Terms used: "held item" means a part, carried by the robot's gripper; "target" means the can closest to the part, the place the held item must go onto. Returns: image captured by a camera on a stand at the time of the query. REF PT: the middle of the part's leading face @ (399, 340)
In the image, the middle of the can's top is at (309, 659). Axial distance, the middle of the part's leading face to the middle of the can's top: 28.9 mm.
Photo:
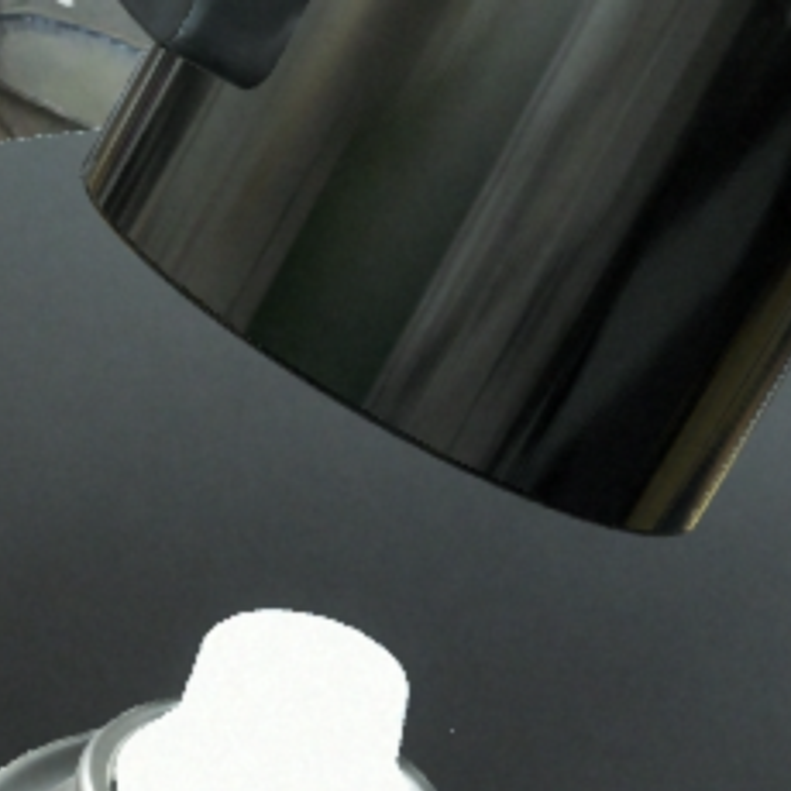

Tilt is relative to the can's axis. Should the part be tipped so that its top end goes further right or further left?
left
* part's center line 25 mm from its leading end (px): (568, 49)
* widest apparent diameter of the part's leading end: 709 px
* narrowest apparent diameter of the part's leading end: 150 px

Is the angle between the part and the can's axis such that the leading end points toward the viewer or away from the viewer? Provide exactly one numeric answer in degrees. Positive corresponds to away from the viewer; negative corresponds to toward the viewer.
-8

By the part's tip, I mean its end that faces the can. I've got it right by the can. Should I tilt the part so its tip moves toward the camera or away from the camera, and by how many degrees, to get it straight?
Tip away from the camera, 8°
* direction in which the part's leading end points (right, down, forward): [-0.51, 0.81, 0.28]
